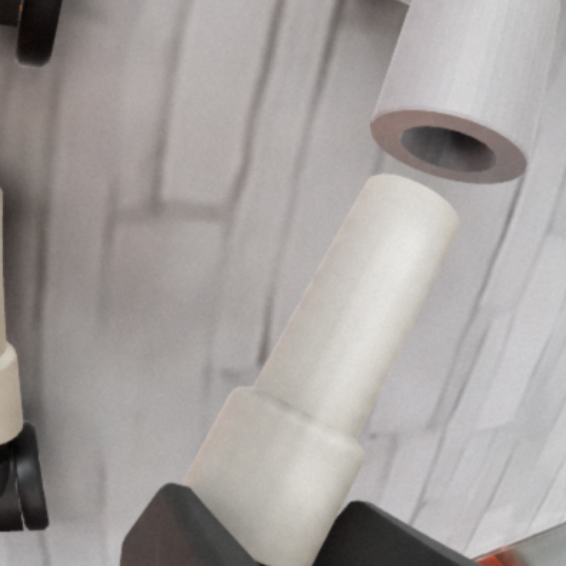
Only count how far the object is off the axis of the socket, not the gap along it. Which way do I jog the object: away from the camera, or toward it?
away
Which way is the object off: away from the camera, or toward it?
toward
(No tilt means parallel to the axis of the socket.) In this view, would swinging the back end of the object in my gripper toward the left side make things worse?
Yes
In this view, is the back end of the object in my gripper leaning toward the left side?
Yes
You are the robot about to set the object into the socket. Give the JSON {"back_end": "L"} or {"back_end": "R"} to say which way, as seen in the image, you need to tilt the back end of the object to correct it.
{"back_end": "R"}
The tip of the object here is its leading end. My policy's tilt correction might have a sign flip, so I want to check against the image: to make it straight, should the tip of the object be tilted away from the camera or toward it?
The tip should be tilted toward the camera.
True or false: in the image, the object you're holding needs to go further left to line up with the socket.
False
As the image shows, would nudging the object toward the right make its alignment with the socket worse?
No
